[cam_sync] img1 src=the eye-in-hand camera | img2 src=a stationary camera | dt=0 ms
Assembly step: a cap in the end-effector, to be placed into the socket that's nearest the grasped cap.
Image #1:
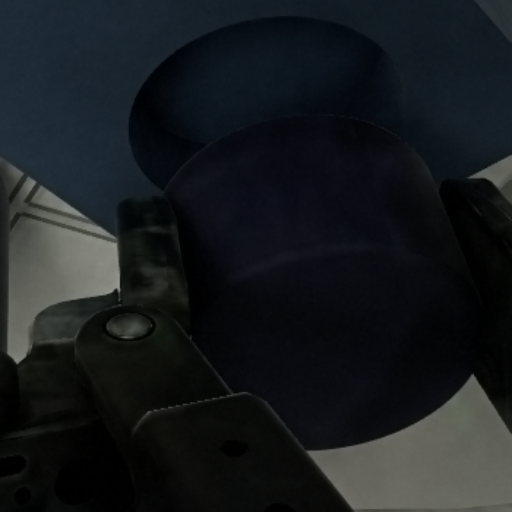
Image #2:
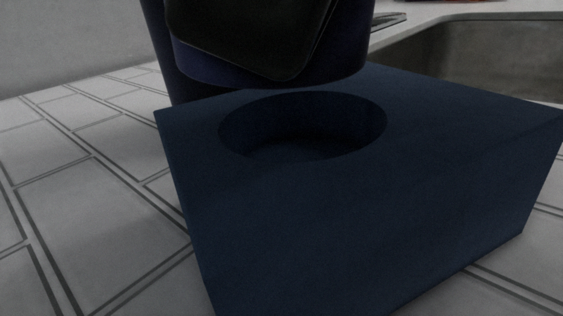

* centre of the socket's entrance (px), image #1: (265, 124)
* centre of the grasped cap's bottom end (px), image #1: (291, 220)
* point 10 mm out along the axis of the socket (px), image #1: (274, 170)
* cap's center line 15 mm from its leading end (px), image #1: (309, 293)
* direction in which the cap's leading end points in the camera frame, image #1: [-0.01, -0.66, 0.75]
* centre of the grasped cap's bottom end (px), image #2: (271, 59)
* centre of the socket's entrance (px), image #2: (300, 118)
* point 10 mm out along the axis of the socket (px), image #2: (297, 80)
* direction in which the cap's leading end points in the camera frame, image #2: [0.01, 0.84, 0.54]
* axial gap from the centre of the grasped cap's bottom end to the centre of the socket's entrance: 16 mm
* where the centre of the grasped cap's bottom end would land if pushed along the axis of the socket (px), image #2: (278, 121)
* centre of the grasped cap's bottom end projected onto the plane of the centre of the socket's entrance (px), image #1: (276, 146)
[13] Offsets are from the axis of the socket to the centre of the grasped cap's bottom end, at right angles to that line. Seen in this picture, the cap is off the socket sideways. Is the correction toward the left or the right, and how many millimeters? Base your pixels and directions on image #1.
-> Toward the left, 1 mm
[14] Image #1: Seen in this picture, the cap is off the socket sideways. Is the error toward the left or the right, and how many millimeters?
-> Toward the right, 1 mm
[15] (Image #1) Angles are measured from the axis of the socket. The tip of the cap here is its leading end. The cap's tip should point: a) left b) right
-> b
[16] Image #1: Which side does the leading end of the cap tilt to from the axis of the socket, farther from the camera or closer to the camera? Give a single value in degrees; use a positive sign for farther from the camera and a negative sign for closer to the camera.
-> 5
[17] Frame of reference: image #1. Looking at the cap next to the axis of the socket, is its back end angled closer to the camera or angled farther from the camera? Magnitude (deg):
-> 5° closer
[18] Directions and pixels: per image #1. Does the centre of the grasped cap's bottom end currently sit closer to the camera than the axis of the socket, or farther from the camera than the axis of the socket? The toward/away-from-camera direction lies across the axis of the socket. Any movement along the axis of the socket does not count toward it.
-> farther
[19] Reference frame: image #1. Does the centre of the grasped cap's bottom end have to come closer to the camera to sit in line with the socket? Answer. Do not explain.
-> yes
